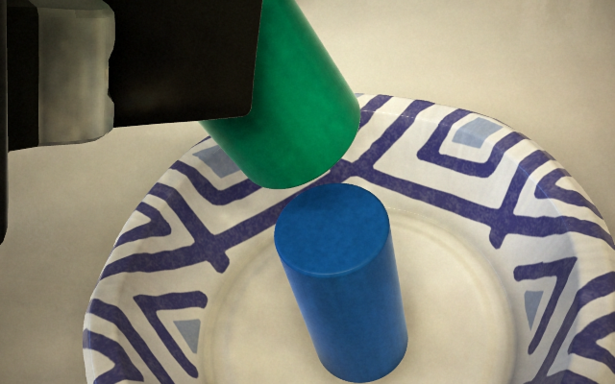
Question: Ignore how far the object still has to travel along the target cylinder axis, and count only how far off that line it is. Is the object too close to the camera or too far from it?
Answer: Too close
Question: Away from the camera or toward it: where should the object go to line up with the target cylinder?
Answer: Away from it
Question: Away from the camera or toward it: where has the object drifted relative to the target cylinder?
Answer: Toward it
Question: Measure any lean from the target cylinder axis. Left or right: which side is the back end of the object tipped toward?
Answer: Left
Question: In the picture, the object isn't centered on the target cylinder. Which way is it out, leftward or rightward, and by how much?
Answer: Leftward, 1.3 mm
